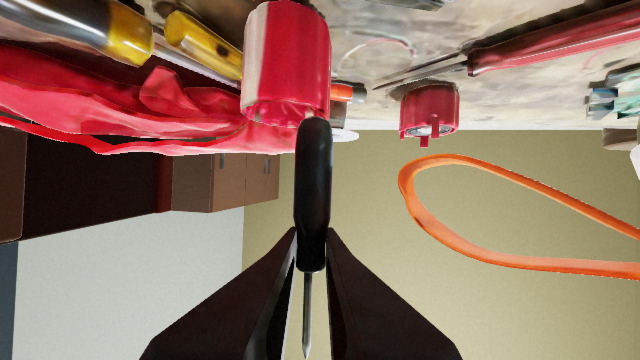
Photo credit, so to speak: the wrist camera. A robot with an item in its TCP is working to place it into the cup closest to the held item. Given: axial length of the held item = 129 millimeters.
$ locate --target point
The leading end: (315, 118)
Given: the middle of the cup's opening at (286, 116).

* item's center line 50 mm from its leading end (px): (312, 210)
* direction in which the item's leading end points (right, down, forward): [0.03, -1.00, 0.02]
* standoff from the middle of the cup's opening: 3 mm
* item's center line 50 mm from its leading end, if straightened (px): (311, 210)
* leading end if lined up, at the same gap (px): (285, 121)
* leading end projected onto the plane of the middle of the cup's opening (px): (315, 113)
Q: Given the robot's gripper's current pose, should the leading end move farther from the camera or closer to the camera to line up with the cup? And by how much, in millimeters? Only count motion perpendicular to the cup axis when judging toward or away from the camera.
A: farther, 9 mm
